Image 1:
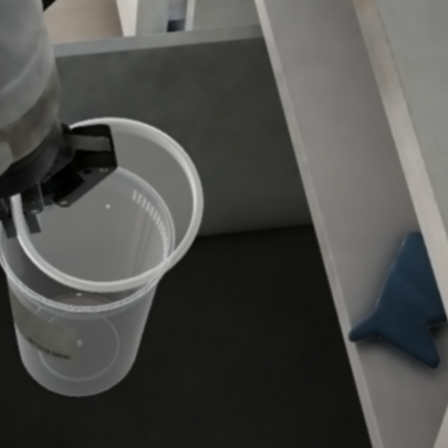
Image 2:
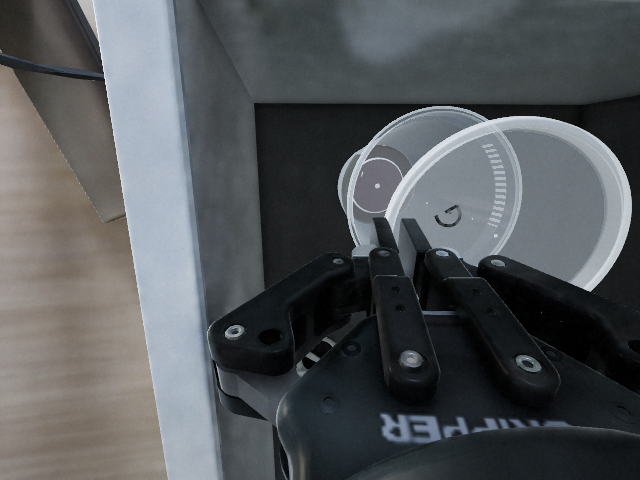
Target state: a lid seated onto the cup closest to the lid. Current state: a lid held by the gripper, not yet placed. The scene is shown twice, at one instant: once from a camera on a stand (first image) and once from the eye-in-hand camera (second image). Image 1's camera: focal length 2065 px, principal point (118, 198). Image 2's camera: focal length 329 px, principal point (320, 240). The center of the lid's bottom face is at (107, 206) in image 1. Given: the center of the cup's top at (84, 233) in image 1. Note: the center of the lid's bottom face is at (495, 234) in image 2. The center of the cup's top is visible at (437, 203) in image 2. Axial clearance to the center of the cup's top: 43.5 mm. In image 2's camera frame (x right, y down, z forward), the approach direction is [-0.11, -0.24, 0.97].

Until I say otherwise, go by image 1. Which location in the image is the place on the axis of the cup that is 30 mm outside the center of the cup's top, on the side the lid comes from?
(85, 206)

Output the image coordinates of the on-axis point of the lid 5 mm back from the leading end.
(107, 202)

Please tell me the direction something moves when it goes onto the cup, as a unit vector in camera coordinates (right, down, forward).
[-0.04, 0.58, 0.81]

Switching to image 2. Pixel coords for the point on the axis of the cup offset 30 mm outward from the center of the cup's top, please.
(461, 210)

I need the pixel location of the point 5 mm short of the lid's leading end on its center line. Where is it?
(499, 238)

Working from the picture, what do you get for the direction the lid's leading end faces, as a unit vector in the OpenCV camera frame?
[0.03, -0.40, 0.92]

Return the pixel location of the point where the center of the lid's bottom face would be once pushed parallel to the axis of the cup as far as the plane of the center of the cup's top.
(453, 219)

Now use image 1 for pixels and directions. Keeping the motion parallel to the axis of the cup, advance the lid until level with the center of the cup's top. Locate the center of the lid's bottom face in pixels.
(105, 245)

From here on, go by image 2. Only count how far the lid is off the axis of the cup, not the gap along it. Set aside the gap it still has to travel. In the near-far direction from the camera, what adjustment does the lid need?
Move it nearer the camera.

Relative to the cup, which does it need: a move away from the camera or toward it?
toward

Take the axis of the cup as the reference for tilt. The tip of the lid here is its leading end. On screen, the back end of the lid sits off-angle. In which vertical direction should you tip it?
Up

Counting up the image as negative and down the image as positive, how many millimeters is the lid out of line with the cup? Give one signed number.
+6.6 mm

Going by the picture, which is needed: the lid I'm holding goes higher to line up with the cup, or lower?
higher

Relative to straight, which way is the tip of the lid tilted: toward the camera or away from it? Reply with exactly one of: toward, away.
away

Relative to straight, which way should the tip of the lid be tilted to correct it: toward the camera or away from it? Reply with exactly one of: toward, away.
toward
